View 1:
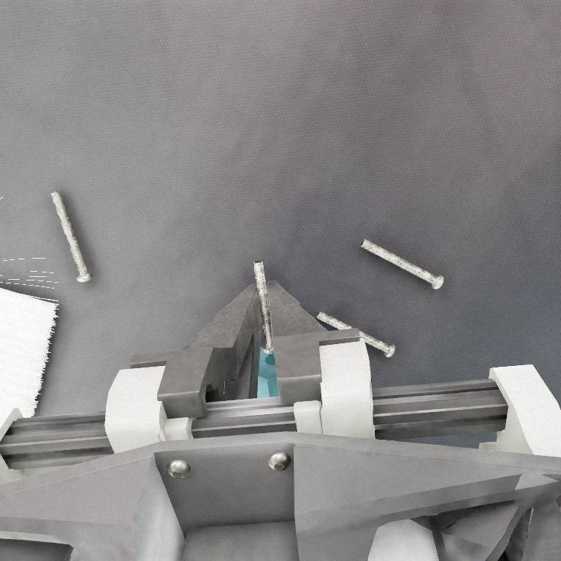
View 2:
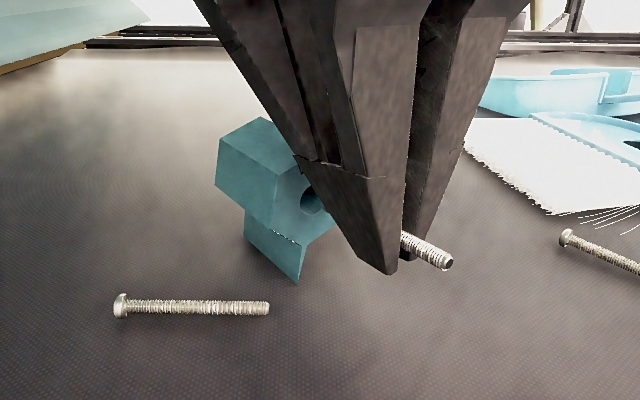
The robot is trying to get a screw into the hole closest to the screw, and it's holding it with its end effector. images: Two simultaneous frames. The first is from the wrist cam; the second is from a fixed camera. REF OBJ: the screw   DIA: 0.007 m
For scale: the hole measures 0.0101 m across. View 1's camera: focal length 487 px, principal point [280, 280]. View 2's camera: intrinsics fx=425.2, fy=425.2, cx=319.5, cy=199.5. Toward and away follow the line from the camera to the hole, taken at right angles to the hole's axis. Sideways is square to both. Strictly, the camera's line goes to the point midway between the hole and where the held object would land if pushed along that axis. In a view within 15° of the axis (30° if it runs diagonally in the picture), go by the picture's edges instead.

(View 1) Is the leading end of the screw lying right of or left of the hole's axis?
Left

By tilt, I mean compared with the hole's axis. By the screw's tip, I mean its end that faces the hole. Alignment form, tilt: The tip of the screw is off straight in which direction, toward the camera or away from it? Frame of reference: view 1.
The tip is off straight by 3° away from the camera.

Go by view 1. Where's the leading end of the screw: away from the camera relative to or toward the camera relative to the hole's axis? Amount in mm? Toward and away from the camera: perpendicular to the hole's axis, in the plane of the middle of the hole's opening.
Toward, 1.5 mm

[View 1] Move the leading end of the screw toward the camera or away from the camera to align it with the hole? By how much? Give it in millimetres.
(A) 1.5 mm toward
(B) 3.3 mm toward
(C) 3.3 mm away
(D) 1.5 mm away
D
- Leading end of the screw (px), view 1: [271, 351]
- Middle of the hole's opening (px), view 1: [275, 358]
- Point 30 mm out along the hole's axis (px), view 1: [266, 297]
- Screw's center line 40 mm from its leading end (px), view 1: [258, 267]
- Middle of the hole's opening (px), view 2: [313, 199]
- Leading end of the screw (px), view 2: [328, 199]
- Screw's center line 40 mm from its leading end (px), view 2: [439, 258]
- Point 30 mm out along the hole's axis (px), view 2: [386, 244]
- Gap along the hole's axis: 5.0 mm
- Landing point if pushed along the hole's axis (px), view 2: [317, 193]
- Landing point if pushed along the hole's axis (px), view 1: [272, 361]
